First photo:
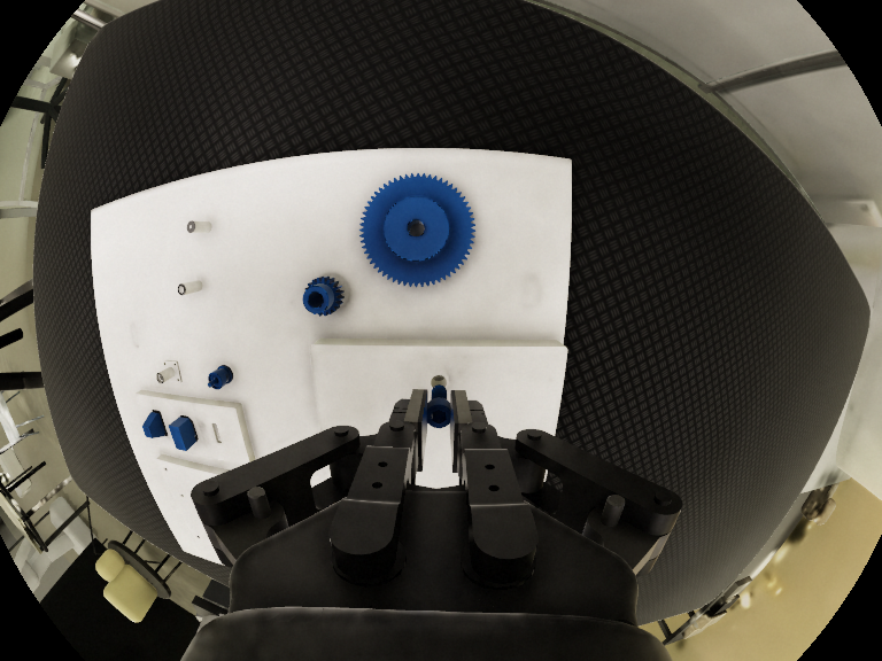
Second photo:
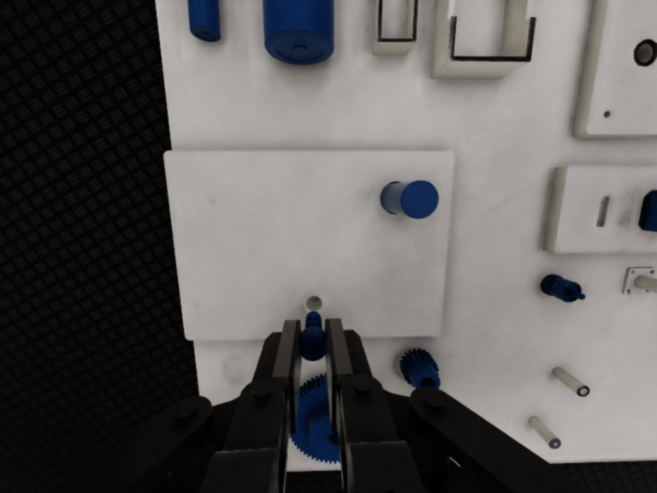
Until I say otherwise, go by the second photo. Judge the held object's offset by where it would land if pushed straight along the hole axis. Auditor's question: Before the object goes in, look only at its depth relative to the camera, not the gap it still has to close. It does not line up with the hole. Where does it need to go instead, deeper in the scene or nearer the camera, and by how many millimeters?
Nearer the camera, 1.6 mm
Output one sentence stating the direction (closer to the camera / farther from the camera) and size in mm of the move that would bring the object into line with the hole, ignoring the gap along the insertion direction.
Move it 1.6 mm closer to the camera.
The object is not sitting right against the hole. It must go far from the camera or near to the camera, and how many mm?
Near to the camera, by 1.6 mm.
